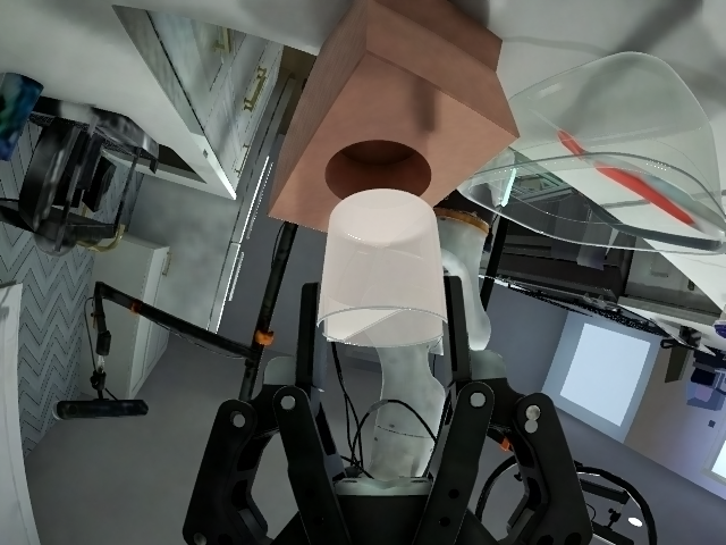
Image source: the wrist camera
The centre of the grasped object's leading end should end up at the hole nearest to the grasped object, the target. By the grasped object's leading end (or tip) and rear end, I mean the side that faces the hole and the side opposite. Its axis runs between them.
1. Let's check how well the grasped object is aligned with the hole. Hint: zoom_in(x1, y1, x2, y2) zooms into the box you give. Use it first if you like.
zoom_in(280, 100, 560, 380)
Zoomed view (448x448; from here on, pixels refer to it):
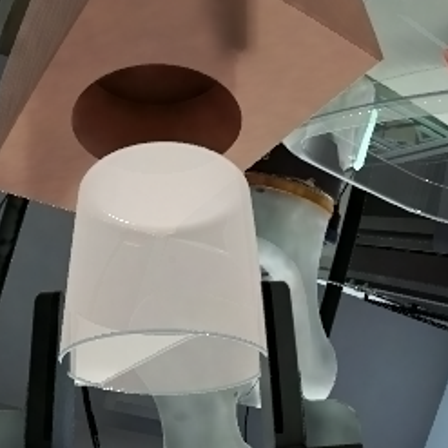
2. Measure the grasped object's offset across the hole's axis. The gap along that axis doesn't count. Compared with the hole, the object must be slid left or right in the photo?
Left
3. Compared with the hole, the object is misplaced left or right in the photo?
Right
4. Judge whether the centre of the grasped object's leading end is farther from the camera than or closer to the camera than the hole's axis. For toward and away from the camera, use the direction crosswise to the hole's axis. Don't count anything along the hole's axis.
farther
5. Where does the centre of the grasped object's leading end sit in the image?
[164, 189]
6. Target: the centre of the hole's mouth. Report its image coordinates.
[156, 125]
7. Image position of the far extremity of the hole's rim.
[157, 174]
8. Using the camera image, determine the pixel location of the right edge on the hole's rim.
[241, 126]
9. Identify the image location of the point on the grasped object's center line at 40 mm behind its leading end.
[164, 335]
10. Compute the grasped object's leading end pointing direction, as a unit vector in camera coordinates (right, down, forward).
[0.02, -0.90, 0.43]
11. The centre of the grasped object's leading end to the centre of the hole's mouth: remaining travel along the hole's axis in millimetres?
19 mm
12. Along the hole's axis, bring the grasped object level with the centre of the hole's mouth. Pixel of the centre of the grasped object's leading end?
[163, 132]
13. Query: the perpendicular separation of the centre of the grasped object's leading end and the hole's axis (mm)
4 mm
